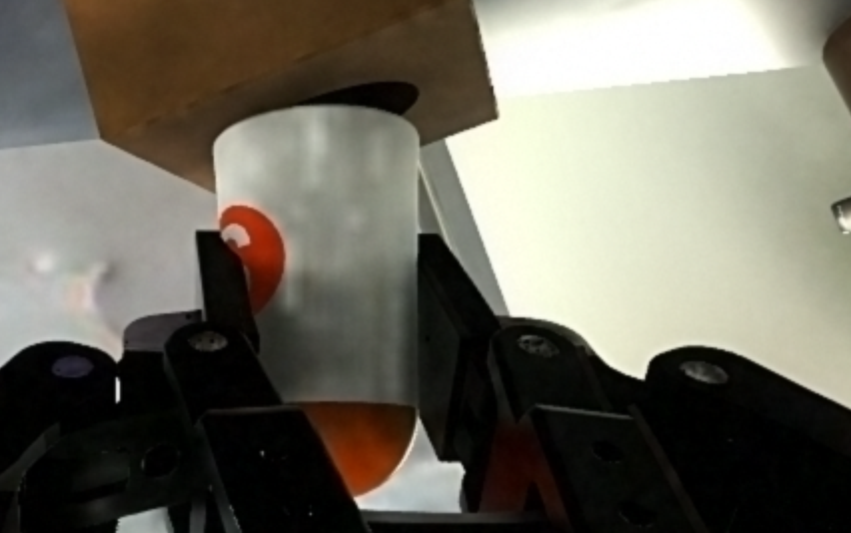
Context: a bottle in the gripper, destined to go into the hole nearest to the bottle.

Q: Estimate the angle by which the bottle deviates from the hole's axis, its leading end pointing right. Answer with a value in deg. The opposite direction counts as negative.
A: +14
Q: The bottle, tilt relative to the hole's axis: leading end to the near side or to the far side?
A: Far side
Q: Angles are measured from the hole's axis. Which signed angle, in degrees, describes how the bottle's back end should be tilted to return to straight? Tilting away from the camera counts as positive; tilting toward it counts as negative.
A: +6°
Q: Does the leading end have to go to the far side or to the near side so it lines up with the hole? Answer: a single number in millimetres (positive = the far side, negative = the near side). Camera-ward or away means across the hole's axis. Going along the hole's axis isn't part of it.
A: +9
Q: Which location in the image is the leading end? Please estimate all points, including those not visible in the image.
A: [313, 142]
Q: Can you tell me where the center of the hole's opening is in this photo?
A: [320, 126]
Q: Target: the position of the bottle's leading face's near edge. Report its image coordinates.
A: [303, 103]
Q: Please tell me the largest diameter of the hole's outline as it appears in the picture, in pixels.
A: 204
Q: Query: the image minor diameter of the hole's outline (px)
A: 55
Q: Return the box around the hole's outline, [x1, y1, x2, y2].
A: [225, 81, 418, 165]
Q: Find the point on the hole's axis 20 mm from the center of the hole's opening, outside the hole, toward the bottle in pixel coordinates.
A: [354, 229]
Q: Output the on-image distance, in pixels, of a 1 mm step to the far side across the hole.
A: 1.5
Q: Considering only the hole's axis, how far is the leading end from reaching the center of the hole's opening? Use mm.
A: 5 mm
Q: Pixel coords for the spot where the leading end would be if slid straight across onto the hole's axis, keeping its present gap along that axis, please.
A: [328, 151]
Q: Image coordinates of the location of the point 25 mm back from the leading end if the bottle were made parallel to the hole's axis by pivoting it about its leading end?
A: [358, 279]
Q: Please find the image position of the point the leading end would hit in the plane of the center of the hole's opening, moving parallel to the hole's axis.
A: [305, 116]
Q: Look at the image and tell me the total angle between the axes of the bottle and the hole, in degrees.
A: 16
